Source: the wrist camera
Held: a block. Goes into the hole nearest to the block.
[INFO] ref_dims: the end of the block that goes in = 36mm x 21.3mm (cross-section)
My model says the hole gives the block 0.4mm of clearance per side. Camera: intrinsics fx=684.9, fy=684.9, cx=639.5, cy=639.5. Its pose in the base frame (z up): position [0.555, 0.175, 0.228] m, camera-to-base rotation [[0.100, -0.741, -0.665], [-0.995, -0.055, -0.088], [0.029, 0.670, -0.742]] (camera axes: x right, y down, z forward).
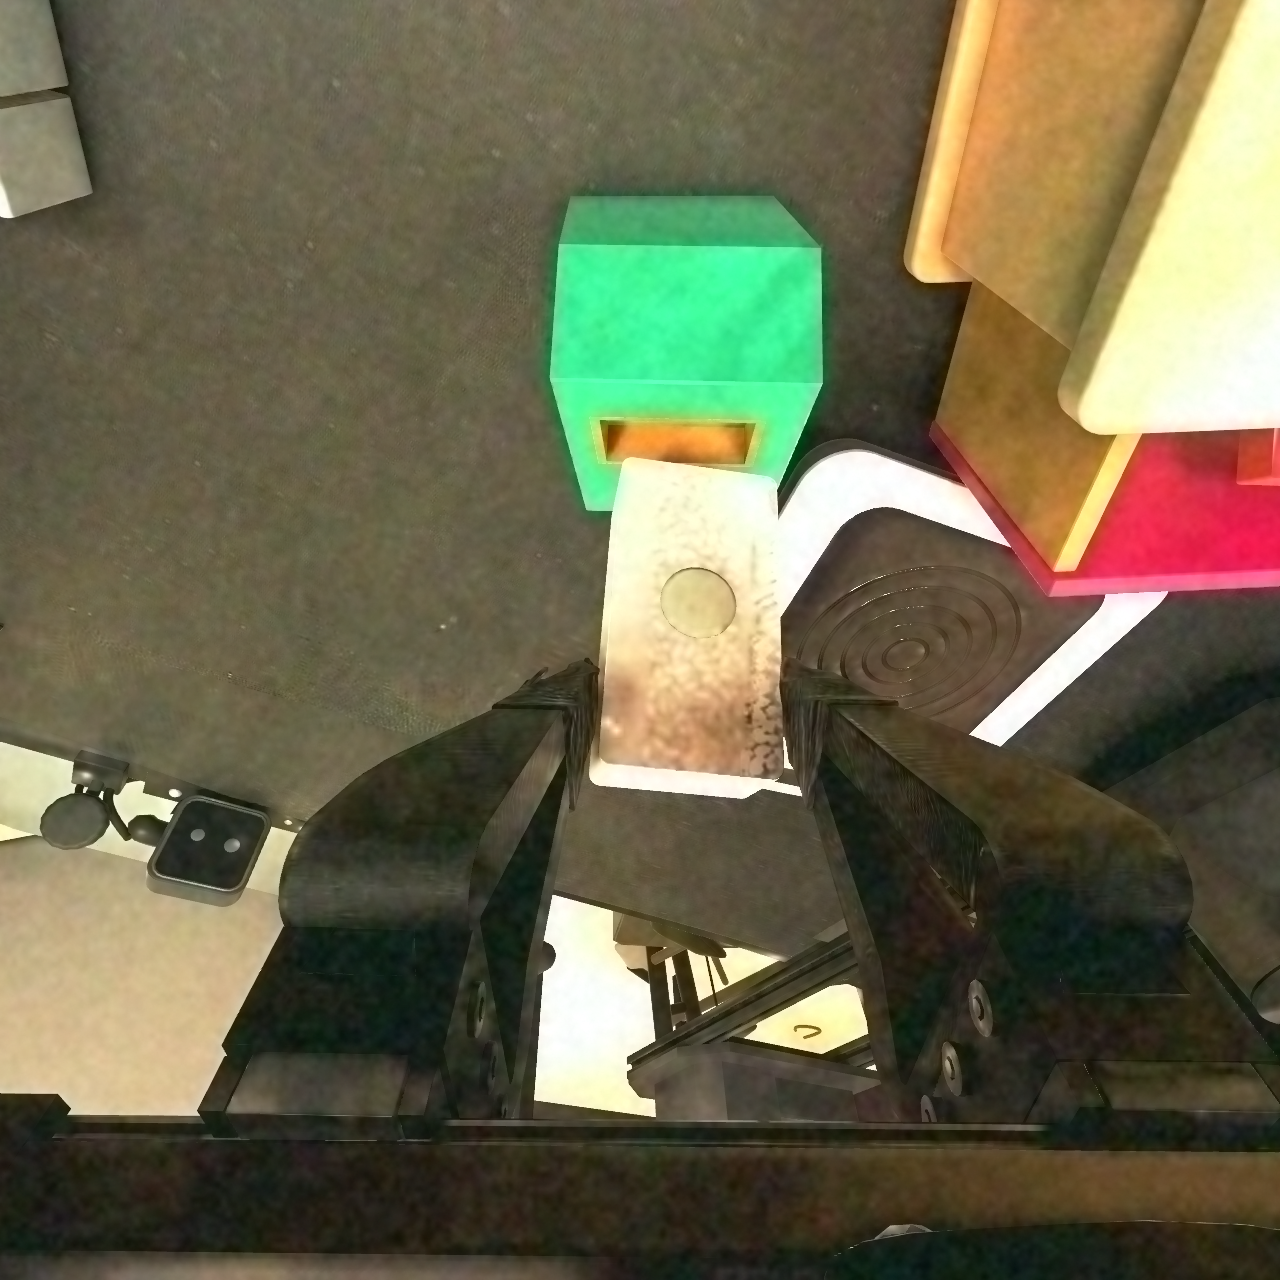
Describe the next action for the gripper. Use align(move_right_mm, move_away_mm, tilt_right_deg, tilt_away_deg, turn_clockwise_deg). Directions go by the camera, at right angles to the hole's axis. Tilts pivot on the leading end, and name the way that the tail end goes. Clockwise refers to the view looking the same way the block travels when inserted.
align(-4.0, 3.0, 1, 12, -10)

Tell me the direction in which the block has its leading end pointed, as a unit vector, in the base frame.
[0.43, -0.05, -0.90]

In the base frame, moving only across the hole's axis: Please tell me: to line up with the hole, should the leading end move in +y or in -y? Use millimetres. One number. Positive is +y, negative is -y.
3.5

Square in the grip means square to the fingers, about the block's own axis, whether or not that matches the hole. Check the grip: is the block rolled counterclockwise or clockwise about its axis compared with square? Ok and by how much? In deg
8.8 deg clockwise

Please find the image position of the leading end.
[691, 492]

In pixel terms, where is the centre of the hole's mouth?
[676, 443]

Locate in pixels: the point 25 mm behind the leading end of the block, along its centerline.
[687, 584]

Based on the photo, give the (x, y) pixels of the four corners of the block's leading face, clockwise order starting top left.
[624, 454], [776, 477], [748, 526], [613, 507]

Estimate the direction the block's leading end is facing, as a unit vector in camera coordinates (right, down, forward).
[0.06, -0.92, 0.39]

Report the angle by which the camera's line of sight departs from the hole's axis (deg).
63.4

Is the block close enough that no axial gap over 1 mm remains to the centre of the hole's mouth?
no

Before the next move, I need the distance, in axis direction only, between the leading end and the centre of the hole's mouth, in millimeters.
14.4

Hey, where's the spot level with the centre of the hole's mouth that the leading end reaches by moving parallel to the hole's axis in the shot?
[692, 438]

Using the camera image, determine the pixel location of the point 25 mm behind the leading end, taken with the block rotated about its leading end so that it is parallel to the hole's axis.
[688, 592]
